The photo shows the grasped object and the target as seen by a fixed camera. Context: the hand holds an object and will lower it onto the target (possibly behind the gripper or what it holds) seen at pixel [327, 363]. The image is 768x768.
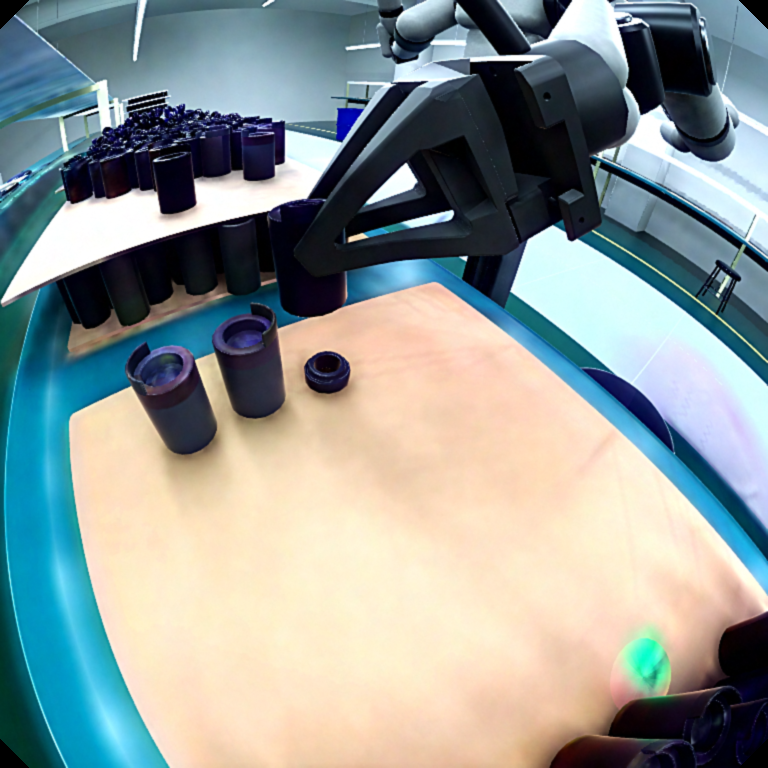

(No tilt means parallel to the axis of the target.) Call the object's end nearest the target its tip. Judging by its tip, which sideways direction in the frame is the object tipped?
Right

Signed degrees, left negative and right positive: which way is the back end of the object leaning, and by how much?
-4.0°

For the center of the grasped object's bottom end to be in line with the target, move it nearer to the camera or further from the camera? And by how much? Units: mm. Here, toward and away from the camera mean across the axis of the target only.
1 mm further

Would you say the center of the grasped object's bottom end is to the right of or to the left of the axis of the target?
left

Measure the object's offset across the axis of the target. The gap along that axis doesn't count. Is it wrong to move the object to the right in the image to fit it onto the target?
No
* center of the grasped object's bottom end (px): [313, 298]
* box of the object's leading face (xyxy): [280, 282, 346, 318]
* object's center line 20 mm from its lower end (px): [309, 259]
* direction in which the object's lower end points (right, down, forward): [-0.03, 0.69, 0.72]
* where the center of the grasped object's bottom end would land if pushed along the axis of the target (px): [316, 364]
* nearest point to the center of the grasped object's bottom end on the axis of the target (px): [326, 297]
